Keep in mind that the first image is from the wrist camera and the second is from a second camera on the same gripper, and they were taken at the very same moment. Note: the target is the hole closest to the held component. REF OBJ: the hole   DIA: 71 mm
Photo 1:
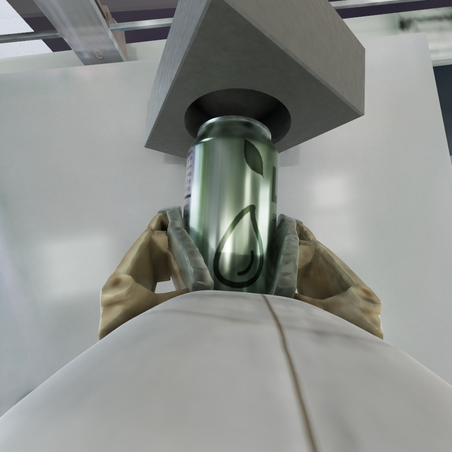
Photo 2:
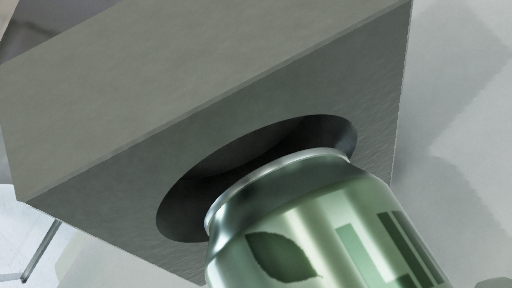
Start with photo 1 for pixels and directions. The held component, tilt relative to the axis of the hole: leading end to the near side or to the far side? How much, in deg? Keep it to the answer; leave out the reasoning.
0°
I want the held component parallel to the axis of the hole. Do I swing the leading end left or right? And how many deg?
0°
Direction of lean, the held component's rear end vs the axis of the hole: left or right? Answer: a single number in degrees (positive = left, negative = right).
0
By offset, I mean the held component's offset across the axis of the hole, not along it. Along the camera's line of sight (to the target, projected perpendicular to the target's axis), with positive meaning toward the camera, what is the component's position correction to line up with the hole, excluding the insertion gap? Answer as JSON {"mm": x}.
{"mm": 8.2}
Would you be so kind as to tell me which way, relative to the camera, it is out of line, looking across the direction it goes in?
Away from the camera
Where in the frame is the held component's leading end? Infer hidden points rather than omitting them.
(233, 138)
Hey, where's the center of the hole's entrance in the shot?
(236, 129)
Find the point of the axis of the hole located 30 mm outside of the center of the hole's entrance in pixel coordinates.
(234, 171)
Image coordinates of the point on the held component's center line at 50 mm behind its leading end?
(230, 205)
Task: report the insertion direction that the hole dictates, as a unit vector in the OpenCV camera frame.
[0.05, -1.00, 0.05]
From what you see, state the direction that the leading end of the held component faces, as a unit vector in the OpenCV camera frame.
[0.05, -1.00, 0.05]
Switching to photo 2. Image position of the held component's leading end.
(277, 194)
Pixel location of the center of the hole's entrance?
(261, 186)
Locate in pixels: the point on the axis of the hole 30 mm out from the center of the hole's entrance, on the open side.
(303, 269)
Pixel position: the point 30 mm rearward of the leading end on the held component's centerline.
(319, 275)
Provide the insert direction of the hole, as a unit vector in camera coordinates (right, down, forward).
[-0.41, -0.78, 0.47]
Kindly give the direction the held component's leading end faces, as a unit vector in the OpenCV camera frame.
[-0.41, -0.78, 0.46]
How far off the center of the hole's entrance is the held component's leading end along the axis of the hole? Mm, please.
2.1 mm
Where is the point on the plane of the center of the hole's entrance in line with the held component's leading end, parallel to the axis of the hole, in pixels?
(274, 189)
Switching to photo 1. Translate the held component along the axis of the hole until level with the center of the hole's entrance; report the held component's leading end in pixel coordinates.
(234, 135)
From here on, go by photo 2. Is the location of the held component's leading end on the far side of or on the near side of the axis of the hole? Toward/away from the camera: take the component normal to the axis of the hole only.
far side
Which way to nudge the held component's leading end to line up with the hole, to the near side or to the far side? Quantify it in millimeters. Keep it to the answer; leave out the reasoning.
near side, 7.7 mm
